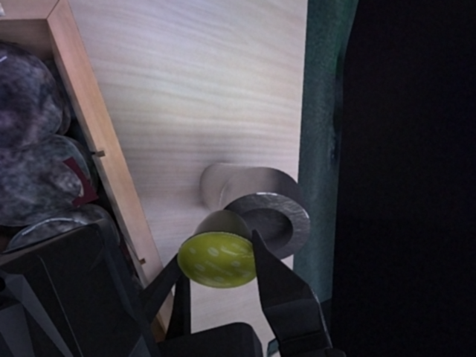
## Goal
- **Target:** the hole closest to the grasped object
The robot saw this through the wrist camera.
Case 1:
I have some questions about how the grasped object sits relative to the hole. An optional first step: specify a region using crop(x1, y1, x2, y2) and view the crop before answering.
crop(90, 107, 340, 357)
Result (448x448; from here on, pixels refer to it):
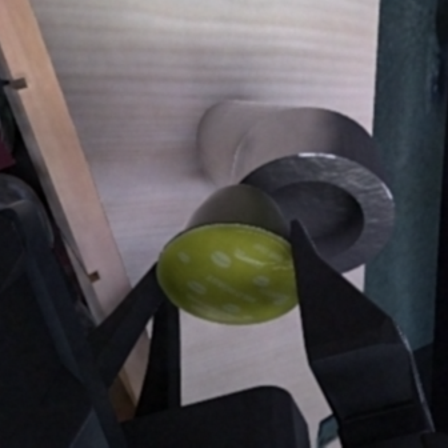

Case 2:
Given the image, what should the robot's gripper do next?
Move the grasped object 28.8 mm right and 6.3 mm away from the camera. Then slide it straight in.
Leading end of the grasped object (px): (240, 209)
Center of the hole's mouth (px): (309, 223)
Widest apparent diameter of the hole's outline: 109 px
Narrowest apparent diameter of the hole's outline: 80 px
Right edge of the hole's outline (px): (364, 225)
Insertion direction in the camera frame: [0.04, -0.53, 0.84]

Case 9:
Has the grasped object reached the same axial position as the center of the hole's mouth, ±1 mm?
Yes
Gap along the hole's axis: 0.3 mm
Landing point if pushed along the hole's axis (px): (240, 209)
